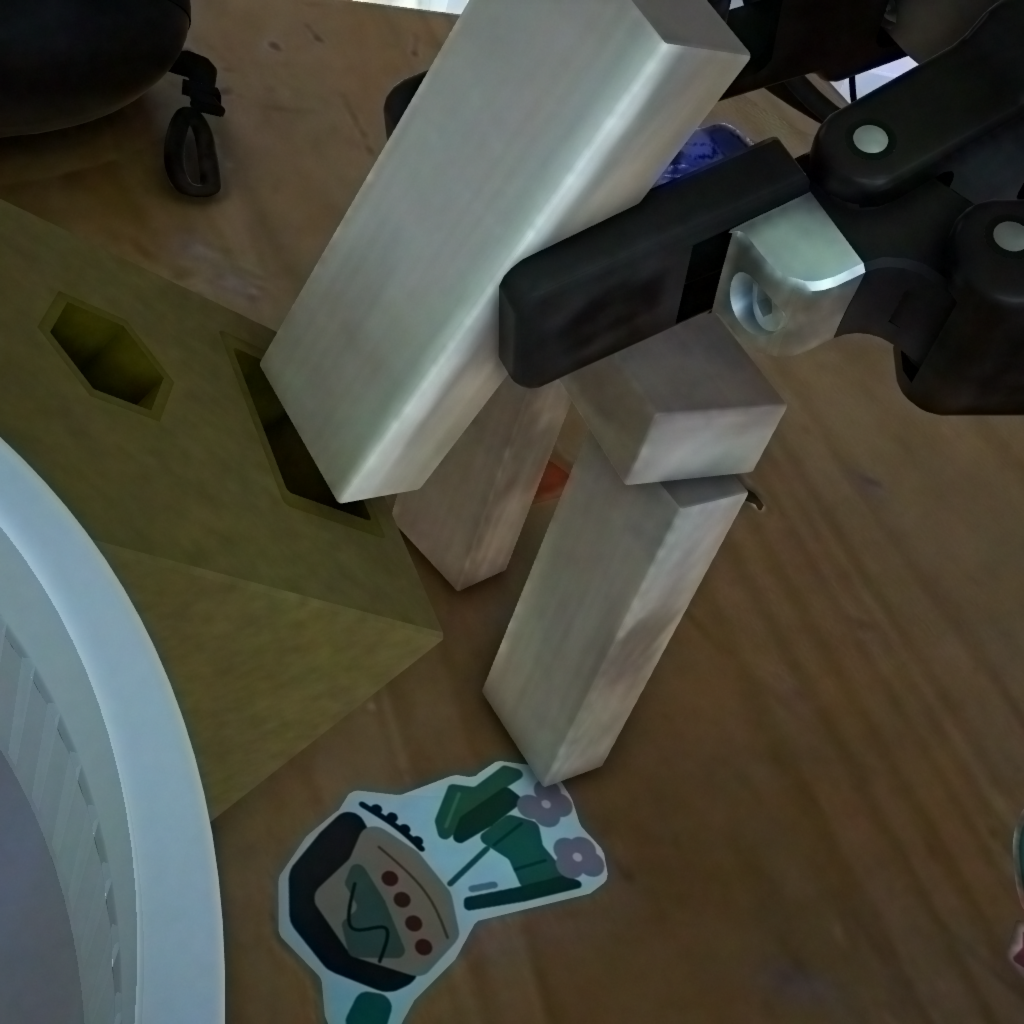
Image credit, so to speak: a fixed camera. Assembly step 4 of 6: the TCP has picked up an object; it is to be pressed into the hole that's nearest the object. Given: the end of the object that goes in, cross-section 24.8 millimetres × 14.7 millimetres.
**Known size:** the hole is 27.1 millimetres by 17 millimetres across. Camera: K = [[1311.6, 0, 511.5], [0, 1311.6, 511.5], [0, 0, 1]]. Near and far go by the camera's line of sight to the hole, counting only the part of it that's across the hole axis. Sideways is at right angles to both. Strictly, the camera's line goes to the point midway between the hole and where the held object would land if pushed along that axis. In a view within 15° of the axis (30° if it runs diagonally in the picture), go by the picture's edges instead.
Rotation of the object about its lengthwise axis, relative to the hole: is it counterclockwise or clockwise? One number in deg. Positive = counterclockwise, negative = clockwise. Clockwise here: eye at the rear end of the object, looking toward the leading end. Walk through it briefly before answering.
Across its leading end, its midline runs from (299, 360) to (380, 498)
Matched to the hole, that would run from (315, 360) to (364, 499)
So it's rolled about 12° counterclockwise
=> +12
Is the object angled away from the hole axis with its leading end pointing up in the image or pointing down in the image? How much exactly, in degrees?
down, 11°
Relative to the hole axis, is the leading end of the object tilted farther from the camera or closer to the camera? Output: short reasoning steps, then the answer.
If it were straight, the object would be seen about 66° from end-on
It's seen about 48° from end-on
Its rear end leans 66 - 48 = 18° closer to the camera, so its leading end points farther from the camera
=> farther
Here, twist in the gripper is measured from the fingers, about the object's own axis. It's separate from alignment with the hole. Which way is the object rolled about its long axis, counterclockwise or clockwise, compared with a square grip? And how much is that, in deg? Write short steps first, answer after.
Across its leading end, its midline runs from (299, 360) to (380, 498)
Square in the fingers, that would run from (302, 360) to (377, 498)
So it's rolled about 2° counterclockwise
=> counterclockwise, 2°
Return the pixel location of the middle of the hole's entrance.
(302, 433)
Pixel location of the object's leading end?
(339, 427)
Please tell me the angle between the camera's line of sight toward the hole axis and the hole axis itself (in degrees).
65°
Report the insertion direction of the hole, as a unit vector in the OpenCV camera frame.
[-0.73, 0.59, 0.35]
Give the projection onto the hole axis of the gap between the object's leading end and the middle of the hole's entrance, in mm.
5.4 mm
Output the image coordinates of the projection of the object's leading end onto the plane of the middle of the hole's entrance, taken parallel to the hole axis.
(312, 451)
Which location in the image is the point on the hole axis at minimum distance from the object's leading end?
(327, 410)
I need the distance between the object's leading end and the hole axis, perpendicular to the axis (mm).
3.1 mm
